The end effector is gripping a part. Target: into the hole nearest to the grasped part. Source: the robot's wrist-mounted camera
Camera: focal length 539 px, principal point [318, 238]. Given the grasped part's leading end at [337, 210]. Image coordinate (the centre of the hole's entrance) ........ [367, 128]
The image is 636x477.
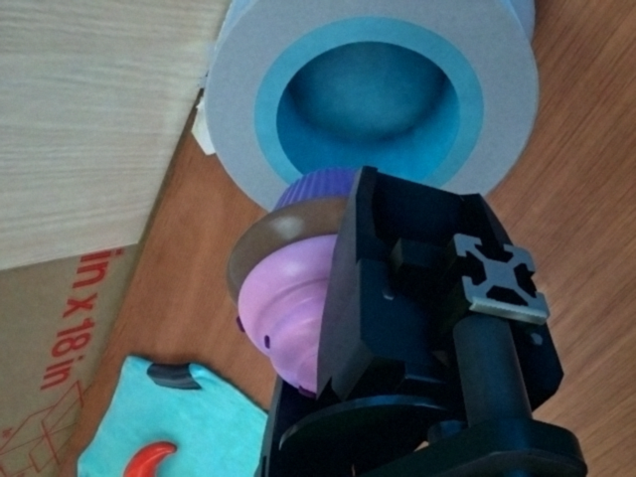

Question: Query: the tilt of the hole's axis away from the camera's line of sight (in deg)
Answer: 35°

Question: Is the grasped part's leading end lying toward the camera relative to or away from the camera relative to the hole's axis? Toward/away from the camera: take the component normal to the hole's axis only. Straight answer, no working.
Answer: Away

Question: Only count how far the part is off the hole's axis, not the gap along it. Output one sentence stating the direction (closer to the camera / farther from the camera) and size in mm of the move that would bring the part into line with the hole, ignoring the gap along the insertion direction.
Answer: Move it 3.1 mm closer to the camera.

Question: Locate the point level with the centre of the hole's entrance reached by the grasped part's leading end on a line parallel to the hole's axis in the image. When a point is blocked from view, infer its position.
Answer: [339, 137]

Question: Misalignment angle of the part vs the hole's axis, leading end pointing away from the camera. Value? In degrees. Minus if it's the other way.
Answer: 0

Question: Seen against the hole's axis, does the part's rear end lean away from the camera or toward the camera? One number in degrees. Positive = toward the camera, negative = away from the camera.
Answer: 0

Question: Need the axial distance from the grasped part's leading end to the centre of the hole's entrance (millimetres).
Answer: 31.3 mm

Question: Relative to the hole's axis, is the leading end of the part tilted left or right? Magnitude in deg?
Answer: Left, 3°

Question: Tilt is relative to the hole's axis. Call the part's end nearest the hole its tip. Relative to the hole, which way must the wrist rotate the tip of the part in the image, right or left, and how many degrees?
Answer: Right, 3 degrees

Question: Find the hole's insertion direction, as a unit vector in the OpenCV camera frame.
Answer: [0.04, -0.73, 0.69]

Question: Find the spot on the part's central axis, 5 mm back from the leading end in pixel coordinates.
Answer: [338, 224]
